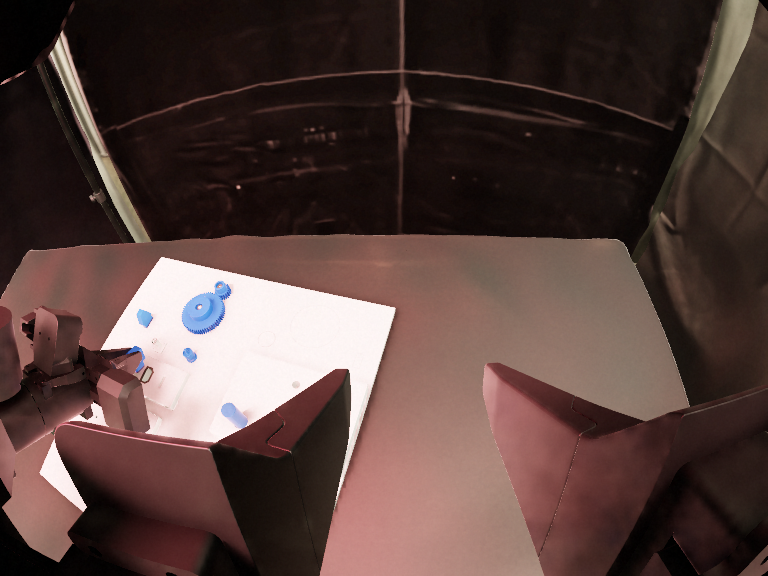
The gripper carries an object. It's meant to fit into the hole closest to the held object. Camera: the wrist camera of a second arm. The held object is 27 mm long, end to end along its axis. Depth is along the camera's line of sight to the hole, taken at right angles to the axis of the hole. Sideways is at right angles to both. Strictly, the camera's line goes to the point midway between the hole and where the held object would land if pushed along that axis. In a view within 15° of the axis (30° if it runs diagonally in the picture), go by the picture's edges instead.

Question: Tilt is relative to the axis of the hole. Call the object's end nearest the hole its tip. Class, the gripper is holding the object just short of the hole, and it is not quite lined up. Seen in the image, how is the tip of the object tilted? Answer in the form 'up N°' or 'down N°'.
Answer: down 20°
